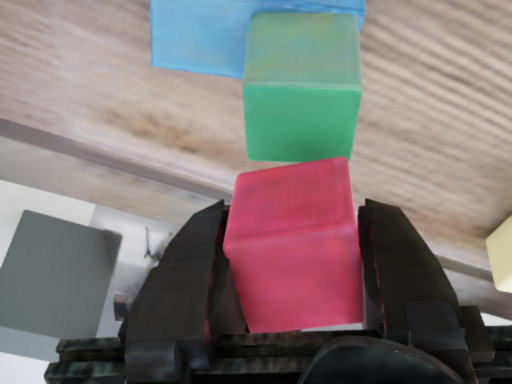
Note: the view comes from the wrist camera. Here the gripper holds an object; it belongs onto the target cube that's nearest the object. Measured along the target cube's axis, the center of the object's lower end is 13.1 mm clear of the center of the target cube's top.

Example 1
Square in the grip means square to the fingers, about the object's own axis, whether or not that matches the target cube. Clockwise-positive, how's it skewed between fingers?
-6.1°

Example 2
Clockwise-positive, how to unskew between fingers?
+6.1°

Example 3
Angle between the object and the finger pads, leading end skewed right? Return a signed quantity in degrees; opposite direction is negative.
0.6

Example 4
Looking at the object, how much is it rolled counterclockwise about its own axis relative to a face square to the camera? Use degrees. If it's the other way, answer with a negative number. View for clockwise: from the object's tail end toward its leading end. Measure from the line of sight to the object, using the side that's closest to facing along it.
10.0

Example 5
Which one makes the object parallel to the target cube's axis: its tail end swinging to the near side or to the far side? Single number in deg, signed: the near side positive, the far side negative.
-19.2

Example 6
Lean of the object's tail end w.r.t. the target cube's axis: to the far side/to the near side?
near side

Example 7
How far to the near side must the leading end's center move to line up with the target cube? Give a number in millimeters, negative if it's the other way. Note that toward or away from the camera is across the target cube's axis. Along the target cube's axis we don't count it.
18

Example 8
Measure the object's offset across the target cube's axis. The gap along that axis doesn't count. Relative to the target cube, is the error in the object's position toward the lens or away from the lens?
Away from the lens

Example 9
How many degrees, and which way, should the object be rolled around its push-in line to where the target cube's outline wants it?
12.0° clockwise.

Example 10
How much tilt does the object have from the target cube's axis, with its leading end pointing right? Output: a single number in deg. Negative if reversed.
-0.8
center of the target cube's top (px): [300, 128]
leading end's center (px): [299, 209]
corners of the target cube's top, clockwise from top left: [240, 83], [365, 86], [351, 166], [245, 163]
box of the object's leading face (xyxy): [233, 153, 360, 258]
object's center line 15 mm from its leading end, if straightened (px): [298, 257]
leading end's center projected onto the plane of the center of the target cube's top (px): [300, 172]
